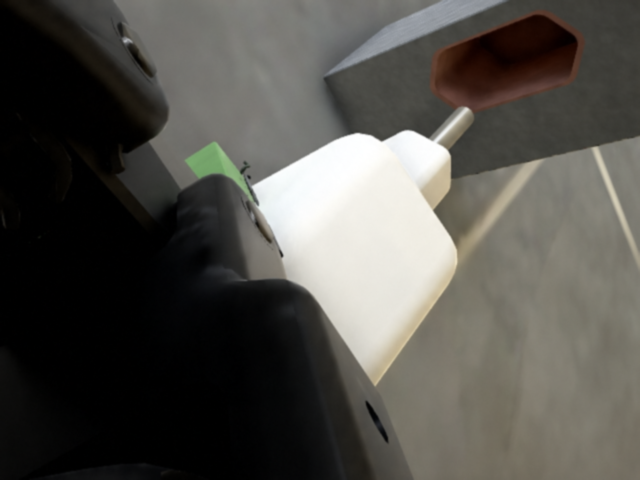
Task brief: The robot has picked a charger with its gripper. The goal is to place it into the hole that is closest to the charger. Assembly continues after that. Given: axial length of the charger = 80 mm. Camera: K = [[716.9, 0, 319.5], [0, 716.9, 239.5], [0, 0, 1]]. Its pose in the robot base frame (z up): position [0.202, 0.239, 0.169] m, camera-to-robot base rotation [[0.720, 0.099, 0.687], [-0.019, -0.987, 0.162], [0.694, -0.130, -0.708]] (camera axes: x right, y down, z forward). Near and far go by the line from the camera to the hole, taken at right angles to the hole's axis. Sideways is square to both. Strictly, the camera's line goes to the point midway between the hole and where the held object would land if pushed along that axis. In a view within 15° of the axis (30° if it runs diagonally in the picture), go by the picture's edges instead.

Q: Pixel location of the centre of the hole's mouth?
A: x=500, y=66
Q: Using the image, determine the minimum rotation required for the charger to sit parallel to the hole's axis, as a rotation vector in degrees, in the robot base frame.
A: [0, 1, 0]
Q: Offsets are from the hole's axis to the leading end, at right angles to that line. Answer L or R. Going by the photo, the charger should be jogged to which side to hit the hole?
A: R
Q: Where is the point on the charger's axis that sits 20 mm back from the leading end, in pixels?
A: x=376, y=187
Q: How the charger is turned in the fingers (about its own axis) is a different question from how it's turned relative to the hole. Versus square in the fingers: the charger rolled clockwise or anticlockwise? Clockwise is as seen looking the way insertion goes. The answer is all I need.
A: anticlockwise
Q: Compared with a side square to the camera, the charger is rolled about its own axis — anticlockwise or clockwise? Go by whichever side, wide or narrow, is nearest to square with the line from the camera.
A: clockwise
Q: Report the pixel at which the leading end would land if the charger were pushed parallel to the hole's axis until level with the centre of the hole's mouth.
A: x=478, y=79
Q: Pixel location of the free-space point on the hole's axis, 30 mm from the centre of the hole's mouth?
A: x=438, y=135
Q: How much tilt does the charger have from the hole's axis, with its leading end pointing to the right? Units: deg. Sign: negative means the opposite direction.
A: +1
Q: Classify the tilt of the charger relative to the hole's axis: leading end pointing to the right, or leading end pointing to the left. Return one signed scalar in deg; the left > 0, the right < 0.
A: -1
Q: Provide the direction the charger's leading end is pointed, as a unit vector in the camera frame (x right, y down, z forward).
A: [0.54, -0.56, 0.62]
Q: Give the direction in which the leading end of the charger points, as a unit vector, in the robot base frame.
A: [0.76, 0.65, 0.01]
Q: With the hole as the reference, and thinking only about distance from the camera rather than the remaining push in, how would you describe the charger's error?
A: Further from the camera than the target
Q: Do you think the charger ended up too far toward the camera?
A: No
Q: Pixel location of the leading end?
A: x=428, y=133
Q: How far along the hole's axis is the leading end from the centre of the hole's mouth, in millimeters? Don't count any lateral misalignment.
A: 24 mm
